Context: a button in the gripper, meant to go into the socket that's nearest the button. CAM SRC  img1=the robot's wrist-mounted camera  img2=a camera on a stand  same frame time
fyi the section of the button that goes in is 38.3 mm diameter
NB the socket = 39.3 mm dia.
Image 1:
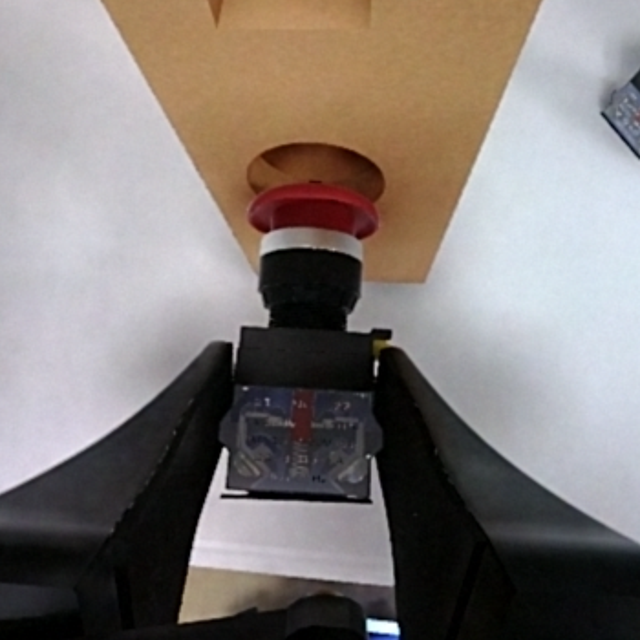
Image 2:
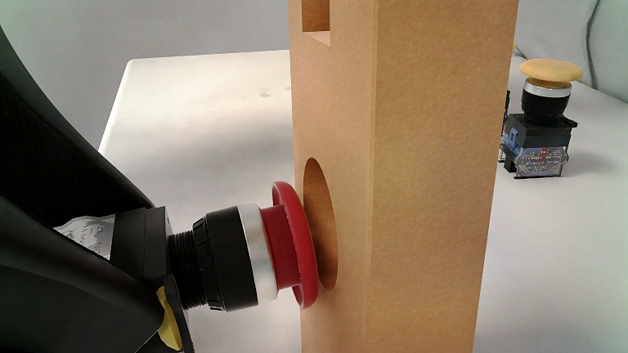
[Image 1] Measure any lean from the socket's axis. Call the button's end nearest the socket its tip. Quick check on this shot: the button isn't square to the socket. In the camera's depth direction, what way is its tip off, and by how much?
Toward the camera, 5°

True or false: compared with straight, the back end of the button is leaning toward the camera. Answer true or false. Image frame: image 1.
false

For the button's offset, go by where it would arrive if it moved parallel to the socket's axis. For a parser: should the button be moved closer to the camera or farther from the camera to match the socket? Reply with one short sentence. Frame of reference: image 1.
It should be moved closer to the camera.

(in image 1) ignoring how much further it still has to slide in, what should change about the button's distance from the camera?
make it closer
